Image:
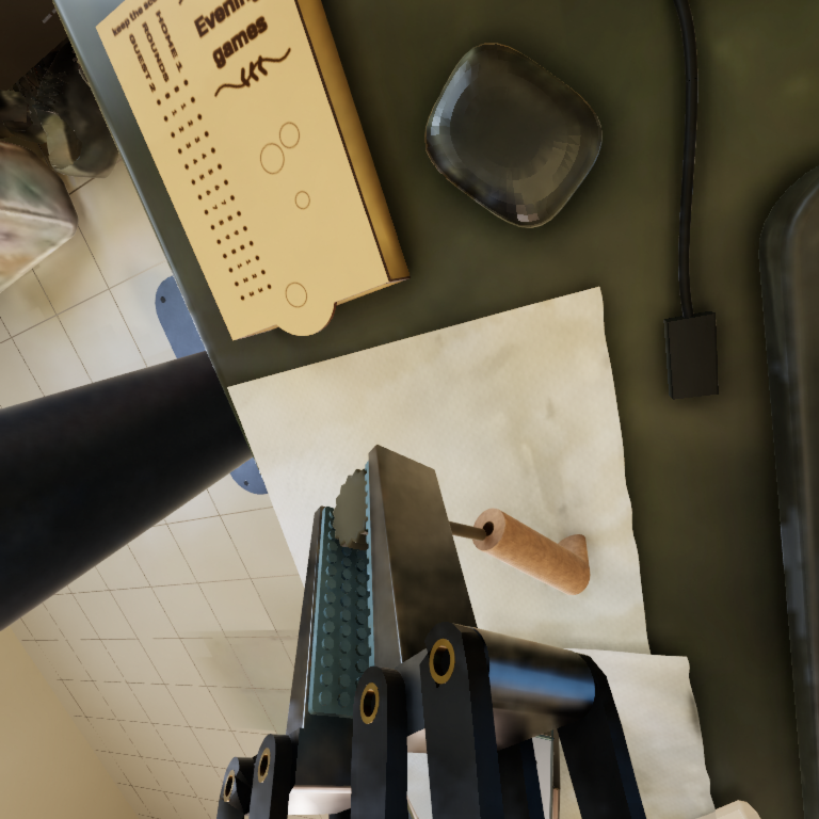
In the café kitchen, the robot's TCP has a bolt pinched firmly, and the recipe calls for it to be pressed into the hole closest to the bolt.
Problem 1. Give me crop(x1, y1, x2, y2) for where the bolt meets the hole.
crop(410, 470, 520, 580)
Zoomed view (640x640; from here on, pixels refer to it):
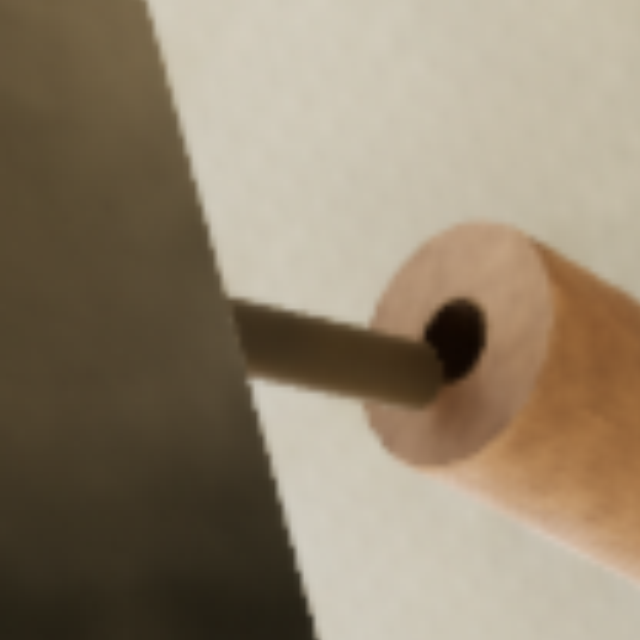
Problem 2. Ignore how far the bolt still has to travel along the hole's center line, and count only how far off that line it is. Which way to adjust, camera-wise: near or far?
Far.
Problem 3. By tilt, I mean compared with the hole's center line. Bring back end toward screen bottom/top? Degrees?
Toward screen top, 10.8°
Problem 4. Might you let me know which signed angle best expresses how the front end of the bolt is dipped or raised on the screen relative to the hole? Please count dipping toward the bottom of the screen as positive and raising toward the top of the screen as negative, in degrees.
-10.8°
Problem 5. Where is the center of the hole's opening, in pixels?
(452, 341)
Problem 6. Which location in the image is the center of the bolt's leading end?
(419, 377)
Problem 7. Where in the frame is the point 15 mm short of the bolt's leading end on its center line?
(259, 341)
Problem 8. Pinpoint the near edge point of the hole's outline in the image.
(479, 355)
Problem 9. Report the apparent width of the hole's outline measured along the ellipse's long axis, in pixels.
87 px
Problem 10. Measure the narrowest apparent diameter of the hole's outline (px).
60 px
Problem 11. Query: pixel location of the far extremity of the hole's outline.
(426, 327)
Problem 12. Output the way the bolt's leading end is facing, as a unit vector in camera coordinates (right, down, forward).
[0.78, 0.31, 0.54]
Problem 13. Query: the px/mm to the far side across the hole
10.2
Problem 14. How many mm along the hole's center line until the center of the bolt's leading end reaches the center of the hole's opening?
2.2 mm
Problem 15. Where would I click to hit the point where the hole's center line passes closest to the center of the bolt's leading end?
(431, 329)
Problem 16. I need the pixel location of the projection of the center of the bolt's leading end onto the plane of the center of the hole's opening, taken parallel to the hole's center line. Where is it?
(441, 389)
